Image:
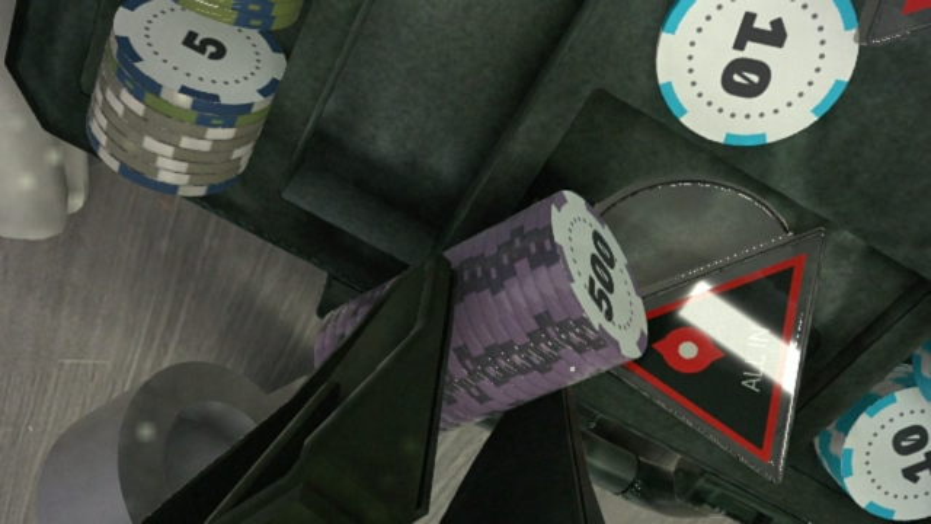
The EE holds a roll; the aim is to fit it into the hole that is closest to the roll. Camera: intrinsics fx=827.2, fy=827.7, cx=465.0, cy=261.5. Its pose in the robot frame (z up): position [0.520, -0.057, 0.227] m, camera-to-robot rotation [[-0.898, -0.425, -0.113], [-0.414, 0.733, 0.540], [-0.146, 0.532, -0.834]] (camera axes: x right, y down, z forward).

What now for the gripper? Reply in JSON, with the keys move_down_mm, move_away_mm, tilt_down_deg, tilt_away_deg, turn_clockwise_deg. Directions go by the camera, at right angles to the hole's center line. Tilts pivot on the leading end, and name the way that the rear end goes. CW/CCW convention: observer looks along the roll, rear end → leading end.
{"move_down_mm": 5.0, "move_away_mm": 7.7, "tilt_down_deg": -1, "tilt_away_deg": 3, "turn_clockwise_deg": 0}
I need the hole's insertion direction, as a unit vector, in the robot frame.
[0.48, 0.87, 0.00]
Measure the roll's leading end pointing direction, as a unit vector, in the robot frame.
[0.48, 0.87, -0.05]
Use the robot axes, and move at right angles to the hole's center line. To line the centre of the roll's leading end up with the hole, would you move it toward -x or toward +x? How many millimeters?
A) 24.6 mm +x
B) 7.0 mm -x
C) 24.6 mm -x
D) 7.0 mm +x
B
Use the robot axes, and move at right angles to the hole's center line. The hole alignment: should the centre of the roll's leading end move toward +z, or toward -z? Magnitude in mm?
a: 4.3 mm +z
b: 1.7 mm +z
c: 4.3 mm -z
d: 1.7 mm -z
c
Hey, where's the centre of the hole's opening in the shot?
[224, 471]
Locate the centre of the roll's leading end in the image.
[370, 378]
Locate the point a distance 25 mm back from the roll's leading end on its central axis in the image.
[448, 342]
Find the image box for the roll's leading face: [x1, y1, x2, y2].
[313, 306, 420, 455]
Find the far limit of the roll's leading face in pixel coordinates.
[410, 360]
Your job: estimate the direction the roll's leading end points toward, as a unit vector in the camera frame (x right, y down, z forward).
[-0.79, 0.41, 0.46]
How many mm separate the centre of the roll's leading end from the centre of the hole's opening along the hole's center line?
64.6 mm
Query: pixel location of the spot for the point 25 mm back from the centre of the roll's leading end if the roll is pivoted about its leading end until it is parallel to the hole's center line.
[449, 339]
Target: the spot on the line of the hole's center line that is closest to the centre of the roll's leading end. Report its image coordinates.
[394, 389]
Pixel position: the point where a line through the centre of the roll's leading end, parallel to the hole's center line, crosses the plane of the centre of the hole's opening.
[199, 464]
